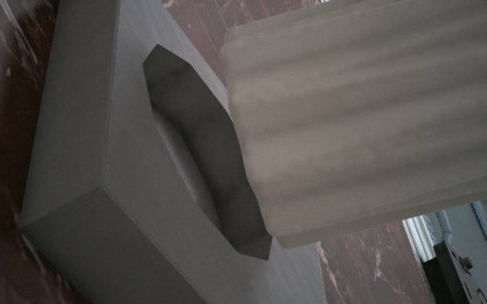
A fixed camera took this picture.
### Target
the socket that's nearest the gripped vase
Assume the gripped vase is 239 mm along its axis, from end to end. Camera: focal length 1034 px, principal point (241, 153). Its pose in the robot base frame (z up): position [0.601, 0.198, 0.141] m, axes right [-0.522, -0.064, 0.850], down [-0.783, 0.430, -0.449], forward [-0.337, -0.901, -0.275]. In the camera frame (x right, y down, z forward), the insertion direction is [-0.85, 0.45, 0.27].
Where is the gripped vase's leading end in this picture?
(251, 140)

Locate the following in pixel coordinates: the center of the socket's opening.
(212, 151)

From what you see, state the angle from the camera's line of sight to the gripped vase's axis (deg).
82.9 degrees

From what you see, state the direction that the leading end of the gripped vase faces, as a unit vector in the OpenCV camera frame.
[-0.96, 0.25, 0.14]

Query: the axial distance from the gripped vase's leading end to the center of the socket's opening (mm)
14.4 mm

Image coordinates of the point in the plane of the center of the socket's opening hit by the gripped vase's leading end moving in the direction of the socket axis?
(217, 158)

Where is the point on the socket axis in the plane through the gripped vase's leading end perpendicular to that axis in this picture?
(245, 133)

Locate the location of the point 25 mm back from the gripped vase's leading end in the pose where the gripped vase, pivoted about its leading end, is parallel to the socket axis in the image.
(311, 109)

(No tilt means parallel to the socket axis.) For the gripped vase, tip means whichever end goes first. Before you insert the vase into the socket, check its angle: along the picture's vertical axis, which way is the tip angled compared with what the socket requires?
Up

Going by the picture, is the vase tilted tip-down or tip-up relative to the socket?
tip-up

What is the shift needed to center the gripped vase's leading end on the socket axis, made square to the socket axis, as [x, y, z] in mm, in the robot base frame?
[3.6, 0.5, 0.0]

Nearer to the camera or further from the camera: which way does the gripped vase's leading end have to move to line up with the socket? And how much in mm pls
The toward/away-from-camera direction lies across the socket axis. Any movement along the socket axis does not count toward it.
Nearer, 1.7 mm

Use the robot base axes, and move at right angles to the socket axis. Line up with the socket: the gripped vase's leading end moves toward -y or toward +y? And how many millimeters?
+y, 0.5 mm

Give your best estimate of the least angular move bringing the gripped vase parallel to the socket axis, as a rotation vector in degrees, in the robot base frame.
[-3, 15, 0]

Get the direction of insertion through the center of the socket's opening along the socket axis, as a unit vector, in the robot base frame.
[0.00, 0.00, -1.00]

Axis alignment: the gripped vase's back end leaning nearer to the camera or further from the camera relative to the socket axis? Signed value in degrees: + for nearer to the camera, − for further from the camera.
-7.8
